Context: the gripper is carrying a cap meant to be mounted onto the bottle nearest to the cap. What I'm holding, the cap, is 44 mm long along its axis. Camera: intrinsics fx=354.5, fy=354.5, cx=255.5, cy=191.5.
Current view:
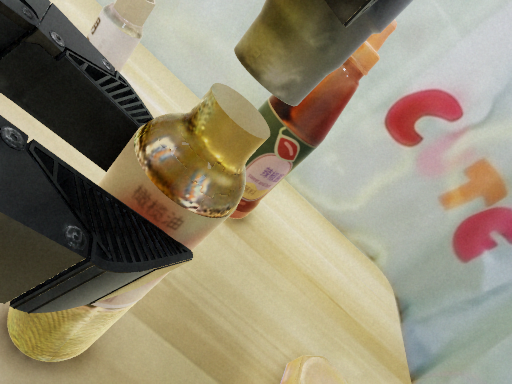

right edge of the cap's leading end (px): x=297, y=105
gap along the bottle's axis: 12.5 mm
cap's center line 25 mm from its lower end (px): x=323, y=9
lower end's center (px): x=266, y=77
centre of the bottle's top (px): x=242, y=110
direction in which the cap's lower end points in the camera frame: [-0.64, 0.63, 0.44]
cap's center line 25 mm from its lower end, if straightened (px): x=324, y=11
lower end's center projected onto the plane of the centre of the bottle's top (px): x=241, y=105
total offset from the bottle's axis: 3.3 mm
